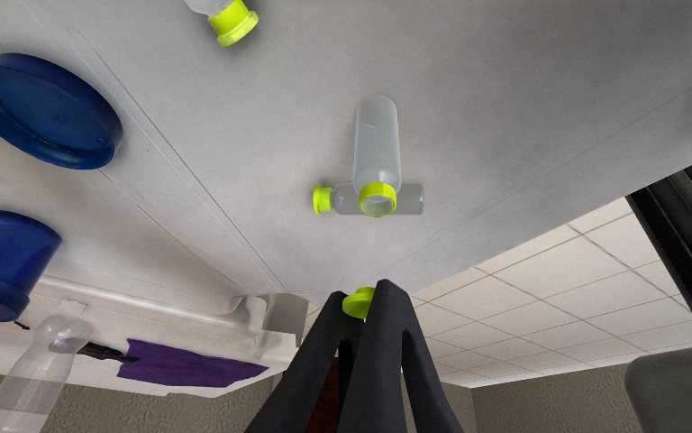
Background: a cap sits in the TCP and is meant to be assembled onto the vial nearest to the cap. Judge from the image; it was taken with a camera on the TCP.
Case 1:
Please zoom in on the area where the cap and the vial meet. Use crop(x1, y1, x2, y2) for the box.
crop(300, 170, 470, 340)
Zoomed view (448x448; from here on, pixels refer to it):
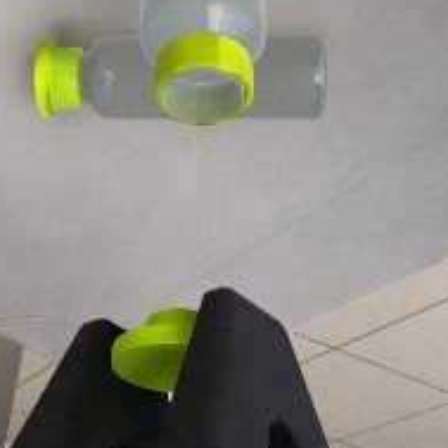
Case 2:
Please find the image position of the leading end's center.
[182, 322]
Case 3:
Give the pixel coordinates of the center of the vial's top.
[202, 97]
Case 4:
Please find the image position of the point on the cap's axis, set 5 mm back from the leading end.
[181, 359]
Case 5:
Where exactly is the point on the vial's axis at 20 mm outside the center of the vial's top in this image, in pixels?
[202, 218]
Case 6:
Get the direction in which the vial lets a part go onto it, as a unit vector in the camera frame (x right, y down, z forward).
[0.06, -0.80, 0.60]
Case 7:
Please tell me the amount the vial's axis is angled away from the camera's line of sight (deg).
51 deg
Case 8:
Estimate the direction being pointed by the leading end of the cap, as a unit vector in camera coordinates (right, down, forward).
[0.08, -0.81, 0.59]
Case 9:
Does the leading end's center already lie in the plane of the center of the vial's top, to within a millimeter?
No
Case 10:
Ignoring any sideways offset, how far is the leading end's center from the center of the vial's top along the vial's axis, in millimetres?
29.7 mm
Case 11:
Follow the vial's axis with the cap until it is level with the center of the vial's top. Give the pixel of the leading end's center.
[186, 139]
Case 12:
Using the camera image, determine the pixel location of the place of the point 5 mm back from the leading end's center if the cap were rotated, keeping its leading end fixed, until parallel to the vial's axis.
[182, 359]
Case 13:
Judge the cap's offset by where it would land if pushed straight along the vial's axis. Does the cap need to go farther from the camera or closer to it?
Closer to the camera, by 10.2 mm.
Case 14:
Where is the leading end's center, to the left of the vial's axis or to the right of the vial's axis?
Left
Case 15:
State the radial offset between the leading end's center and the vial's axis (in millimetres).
10.5 mm
